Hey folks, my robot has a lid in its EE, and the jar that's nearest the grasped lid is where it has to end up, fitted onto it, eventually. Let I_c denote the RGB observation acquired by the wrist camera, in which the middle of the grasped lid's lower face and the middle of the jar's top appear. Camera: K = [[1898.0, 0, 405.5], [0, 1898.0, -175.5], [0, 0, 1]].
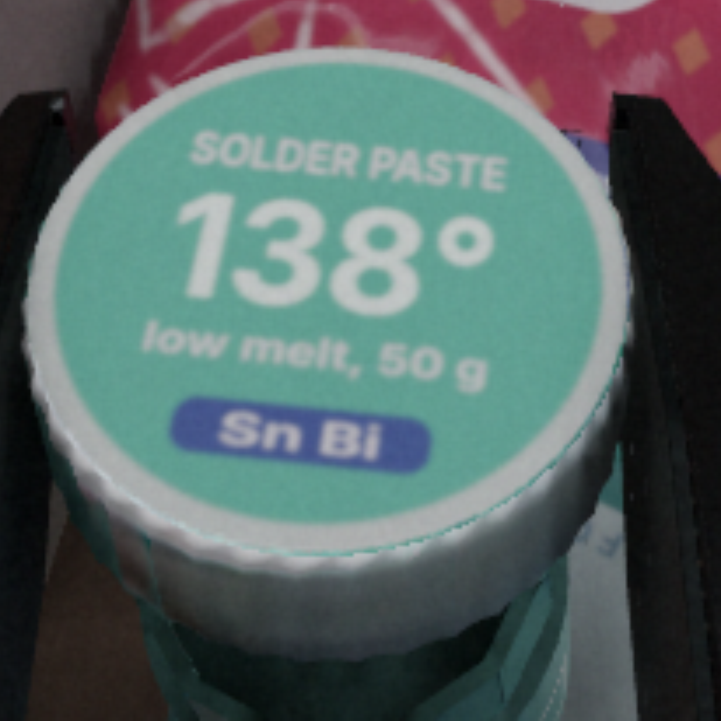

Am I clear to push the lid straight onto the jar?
No. Swing the lid's top 7° left and 6° toward the camera, pivoting on its leading end. Move the lid 2.8 mm left and 1.4 mm away from the camera. Then slide it straight on.
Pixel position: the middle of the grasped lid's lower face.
[335, 379]
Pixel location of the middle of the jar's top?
[339, 527]
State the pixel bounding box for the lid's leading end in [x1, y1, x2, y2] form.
[44, 153, 624, 663]
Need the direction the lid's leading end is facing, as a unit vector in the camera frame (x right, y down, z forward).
[0.01, 0.75, 0.66]
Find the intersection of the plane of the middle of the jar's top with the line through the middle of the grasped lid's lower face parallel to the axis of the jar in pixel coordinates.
[378, 531]
